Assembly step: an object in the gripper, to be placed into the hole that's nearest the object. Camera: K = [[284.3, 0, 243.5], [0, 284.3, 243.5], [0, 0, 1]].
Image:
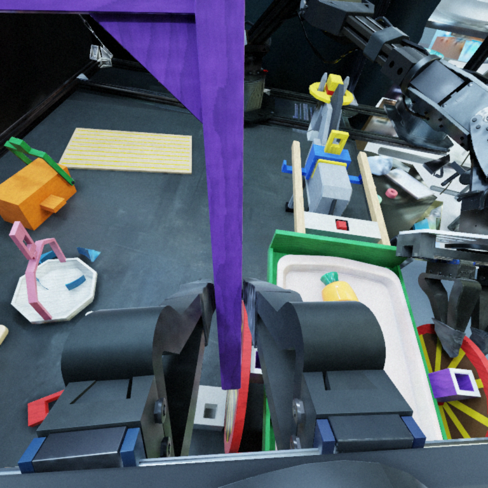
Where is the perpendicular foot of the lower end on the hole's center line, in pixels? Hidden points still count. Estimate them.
[221, 373]
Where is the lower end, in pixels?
[231, 382]
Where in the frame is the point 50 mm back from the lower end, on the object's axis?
[229, 335]
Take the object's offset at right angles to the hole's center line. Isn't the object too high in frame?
No
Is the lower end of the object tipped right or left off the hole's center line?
Right
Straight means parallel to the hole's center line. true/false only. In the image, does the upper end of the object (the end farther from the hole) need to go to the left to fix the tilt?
false
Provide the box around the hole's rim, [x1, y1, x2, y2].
[203, 403, 217, 419]
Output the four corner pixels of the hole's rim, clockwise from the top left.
[205, 403], [217, 404], [216, 419], [203, 417]
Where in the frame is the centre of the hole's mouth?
[210, 411]
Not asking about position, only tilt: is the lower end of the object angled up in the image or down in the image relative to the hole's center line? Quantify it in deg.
Down, 14 degrees
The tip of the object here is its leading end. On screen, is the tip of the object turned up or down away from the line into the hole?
down
